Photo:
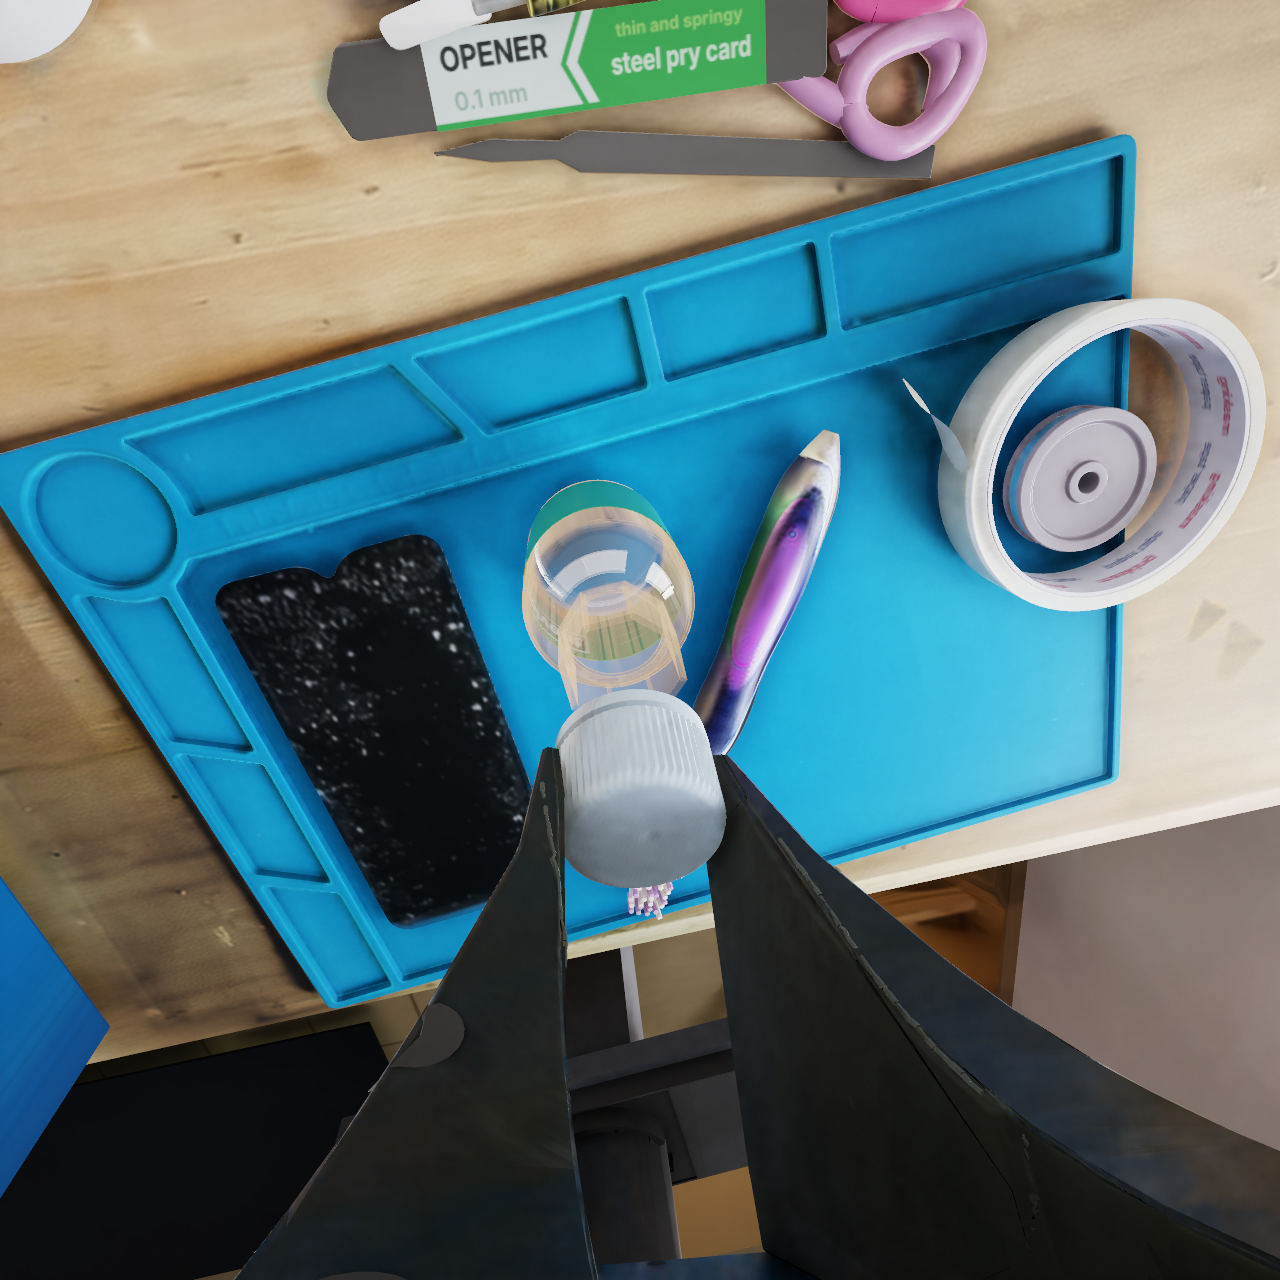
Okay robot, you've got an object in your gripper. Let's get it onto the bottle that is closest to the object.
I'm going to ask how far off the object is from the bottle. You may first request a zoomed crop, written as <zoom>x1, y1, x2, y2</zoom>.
<zoom>460, 510, 860, 910</zoom>
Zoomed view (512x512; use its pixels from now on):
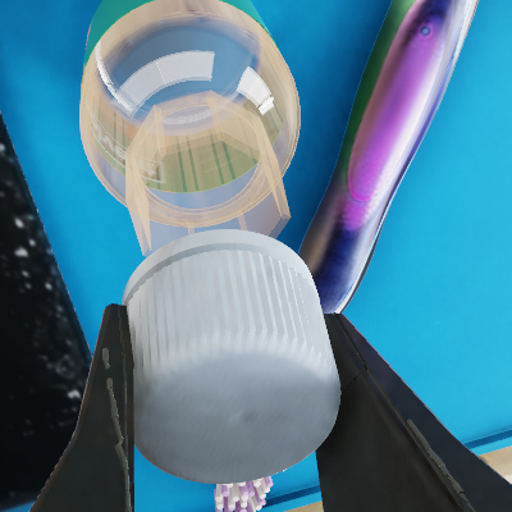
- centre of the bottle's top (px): (209, 209)
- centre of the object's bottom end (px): (219, 305)
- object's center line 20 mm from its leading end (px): (232, 401)
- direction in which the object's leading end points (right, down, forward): [-0.11, -0.56, 0.82]
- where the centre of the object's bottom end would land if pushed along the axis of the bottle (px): (216, 292)
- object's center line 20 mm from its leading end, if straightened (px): (233, 380)
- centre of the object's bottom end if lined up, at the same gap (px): (211, 220)
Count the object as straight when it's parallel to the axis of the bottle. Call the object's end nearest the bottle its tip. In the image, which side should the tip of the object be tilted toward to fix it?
Left
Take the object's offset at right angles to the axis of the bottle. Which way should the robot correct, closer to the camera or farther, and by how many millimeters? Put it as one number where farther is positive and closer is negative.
-16 mm
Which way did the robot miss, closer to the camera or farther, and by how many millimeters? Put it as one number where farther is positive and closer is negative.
+16 mm
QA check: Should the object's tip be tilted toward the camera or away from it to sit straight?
The tip should be tilted 11° away from the camera.
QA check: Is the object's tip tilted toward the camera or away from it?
The tip is tilted 11° toward the camera.
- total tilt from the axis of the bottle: 11 deg
